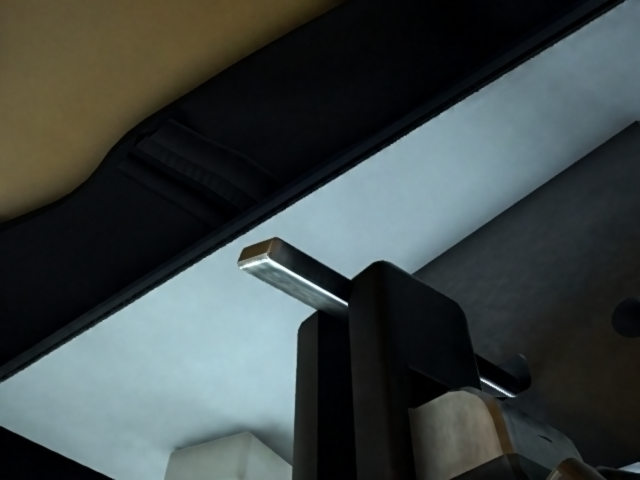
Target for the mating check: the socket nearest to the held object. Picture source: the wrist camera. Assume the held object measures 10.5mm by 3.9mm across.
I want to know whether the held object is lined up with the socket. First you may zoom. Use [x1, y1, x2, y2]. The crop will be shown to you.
[430, 320, 560, 450]
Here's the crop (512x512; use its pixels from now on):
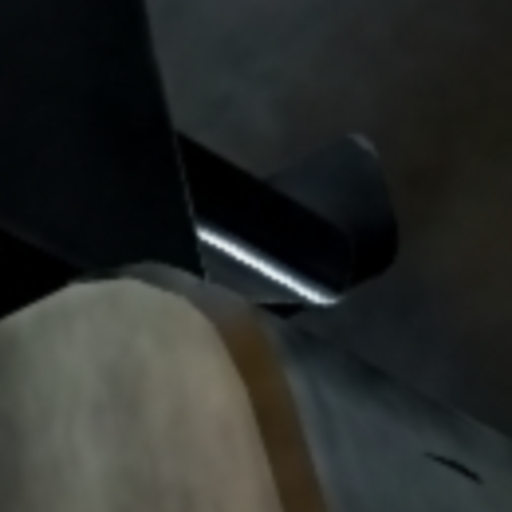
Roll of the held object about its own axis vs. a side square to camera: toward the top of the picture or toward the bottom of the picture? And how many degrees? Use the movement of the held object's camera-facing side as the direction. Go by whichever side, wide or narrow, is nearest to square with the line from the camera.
Up, 22 degrees
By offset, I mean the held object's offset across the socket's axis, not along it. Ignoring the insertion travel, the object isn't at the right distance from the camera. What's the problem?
It's too close to the camera.
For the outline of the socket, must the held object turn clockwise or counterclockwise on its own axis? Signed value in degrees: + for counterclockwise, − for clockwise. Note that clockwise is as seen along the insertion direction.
+26
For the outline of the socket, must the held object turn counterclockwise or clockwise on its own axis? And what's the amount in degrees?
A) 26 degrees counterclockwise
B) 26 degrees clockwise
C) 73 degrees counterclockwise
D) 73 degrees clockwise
A
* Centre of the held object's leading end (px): (268, 268)
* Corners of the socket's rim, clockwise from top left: (141, 240), (369, 123), (407, 261), (164, 375)
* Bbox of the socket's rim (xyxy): [141, 123, 407, 375]
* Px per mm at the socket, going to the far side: 15.3
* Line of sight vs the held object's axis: 41 degrees
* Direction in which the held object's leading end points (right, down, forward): [0.76, 0.47, 0.44]
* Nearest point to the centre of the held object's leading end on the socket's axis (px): (242, 236)
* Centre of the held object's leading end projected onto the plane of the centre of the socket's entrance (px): (292, 283)
